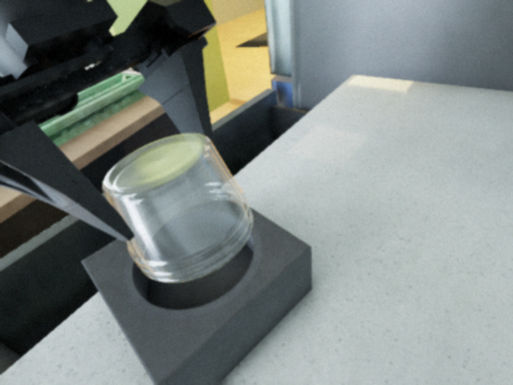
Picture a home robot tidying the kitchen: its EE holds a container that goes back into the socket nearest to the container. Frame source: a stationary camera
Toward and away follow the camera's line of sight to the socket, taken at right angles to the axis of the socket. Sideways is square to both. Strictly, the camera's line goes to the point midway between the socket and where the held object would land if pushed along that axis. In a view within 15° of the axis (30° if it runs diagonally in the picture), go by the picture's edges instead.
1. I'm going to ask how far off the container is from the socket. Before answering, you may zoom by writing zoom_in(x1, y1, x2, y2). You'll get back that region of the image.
zoom_in(80, 80, 360, 360)
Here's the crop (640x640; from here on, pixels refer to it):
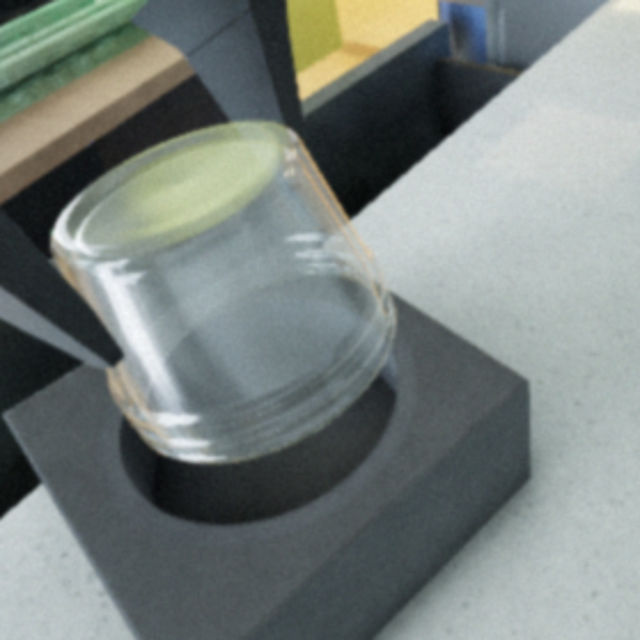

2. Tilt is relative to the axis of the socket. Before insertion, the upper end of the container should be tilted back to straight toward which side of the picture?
Right

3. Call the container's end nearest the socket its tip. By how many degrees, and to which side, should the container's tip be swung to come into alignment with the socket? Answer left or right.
6 degrees, left

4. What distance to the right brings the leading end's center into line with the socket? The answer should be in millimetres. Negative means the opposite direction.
-6

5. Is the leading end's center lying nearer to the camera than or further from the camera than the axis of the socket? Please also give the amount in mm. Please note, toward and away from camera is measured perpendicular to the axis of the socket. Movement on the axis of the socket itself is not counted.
Further, 6 mm

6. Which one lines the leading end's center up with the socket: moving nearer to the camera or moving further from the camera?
Nearer

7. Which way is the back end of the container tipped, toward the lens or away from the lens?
Away from the lens

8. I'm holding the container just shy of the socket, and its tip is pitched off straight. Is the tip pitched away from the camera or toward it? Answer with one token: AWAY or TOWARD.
TOWARD

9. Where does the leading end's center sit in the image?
(267, 355)

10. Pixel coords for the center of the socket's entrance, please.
(259, 394)

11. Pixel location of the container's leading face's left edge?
(141, 419)

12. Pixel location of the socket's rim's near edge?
(301, 507)

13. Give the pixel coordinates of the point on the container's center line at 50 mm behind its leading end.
(196, 222)

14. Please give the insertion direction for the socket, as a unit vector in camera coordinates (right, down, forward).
[0.13, 0.76, 0.63]

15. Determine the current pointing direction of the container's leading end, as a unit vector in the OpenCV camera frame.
[0.28, 0.79, 0.54]

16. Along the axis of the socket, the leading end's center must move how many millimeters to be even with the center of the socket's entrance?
8 mm

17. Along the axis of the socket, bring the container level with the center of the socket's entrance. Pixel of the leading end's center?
(274, 373)

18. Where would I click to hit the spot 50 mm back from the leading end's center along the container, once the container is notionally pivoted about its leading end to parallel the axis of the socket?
(220, 226)
